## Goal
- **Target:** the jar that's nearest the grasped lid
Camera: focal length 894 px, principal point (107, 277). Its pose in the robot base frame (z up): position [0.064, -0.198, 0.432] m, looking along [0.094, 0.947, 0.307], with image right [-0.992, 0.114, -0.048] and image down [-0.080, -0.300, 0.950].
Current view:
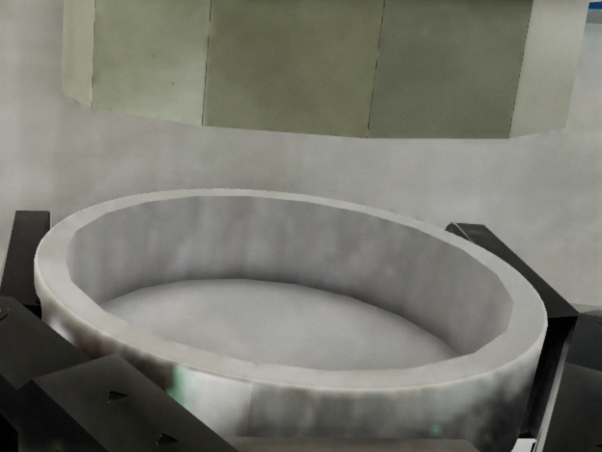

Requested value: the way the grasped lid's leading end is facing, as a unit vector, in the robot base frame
[-0.01, -0.09, -1.00]

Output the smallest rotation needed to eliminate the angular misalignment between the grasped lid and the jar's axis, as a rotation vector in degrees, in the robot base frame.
[5, -1, 0]

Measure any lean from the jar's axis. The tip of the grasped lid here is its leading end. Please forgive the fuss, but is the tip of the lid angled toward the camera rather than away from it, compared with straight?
Yes

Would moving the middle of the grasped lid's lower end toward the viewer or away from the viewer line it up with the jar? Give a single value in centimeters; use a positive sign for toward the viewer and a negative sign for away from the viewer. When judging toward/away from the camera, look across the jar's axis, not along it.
0.0
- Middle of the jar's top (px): (299, 104)
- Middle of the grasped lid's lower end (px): (281, 263)
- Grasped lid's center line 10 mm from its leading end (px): (272, 322)
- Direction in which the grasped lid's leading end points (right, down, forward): [0.05, -0.92, -0.39]
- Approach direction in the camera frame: [0.05, -0.95, -0.31]
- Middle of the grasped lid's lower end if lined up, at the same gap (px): (281, 263)
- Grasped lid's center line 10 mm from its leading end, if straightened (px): (274, 324)
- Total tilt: 5°
